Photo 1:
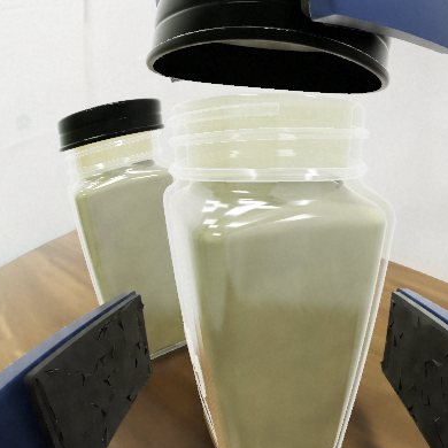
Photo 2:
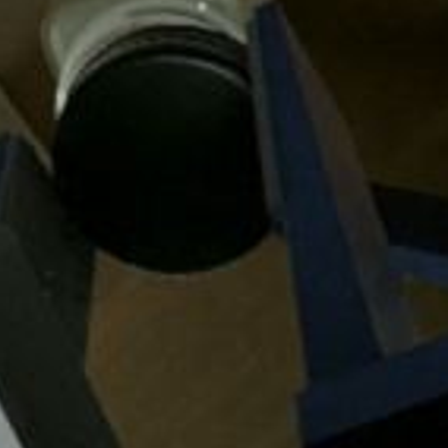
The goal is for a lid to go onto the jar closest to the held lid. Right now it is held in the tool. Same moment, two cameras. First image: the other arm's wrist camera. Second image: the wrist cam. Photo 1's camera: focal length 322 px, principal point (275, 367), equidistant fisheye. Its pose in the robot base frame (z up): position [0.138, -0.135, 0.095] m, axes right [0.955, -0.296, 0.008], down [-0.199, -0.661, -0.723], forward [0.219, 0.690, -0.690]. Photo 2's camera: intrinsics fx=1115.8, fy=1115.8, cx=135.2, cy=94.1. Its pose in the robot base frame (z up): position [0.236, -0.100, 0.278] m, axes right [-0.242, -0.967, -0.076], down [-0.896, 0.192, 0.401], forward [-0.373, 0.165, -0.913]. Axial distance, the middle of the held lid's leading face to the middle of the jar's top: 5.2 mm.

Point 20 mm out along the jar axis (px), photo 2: (151, 178)
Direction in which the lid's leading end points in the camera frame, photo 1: [-0.11, 0.76, 0.64]
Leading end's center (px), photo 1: (267, 72)
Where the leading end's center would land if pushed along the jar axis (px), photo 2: (179, 127)

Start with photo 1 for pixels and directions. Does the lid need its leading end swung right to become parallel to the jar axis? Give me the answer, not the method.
Yes

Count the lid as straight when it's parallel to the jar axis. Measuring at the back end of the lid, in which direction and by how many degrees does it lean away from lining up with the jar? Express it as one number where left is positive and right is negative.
-6°
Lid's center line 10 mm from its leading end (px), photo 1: (273, 25)
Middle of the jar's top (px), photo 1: (268, 99)

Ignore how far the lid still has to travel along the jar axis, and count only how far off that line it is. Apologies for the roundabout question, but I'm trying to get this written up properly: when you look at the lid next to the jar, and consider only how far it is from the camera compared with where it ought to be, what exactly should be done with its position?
Move it farther from the camera

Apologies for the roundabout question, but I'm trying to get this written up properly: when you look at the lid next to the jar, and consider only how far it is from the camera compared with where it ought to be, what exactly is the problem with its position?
It's too close to the camera
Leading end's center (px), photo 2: (178, 140)
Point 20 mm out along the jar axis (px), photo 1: (269, 8)

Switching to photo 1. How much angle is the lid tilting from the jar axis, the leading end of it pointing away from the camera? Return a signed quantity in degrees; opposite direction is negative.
-4

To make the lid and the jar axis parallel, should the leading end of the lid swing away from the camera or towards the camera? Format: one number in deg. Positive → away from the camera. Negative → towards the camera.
+4
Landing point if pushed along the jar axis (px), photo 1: (267, 98)
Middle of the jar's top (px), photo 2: (158, 125)

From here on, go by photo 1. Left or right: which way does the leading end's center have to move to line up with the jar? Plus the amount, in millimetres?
0 mm

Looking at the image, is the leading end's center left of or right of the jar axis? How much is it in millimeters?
0 mm
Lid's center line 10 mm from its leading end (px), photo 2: (172, 161)

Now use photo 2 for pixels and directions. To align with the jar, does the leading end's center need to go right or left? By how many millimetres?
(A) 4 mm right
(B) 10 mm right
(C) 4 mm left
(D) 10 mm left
C

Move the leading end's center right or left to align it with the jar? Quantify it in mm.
4 mm left
